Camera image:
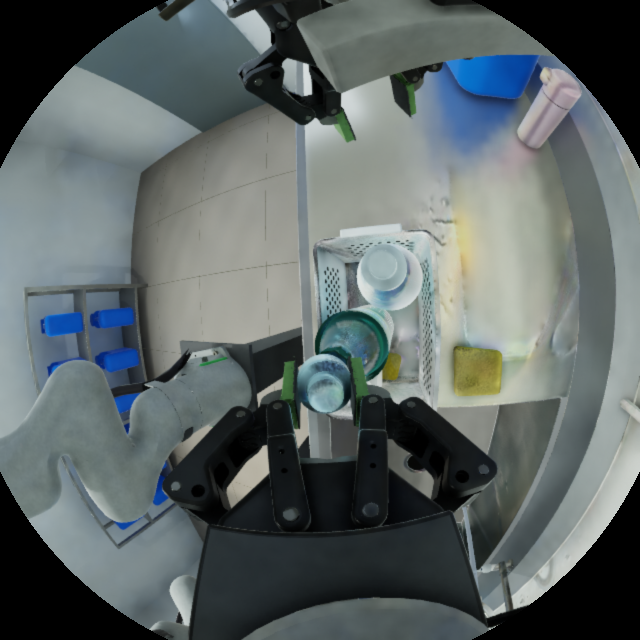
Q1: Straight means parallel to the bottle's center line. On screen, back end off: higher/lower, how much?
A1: Higher, 5.2°
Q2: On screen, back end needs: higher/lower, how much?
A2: Lower, 5.2°
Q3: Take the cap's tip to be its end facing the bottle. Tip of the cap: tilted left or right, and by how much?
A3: Left by 19.6°
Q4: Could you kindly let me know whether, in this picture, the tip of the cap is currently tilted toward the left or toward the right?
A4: The tip is tilted toward the left.
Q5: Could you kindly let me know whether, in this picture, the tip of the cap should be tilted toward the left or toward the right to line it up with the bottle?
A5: The tip should be tilted toward the right.
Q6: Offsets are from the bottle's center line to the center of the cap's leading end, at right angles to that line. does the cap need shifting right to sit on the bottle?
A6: no
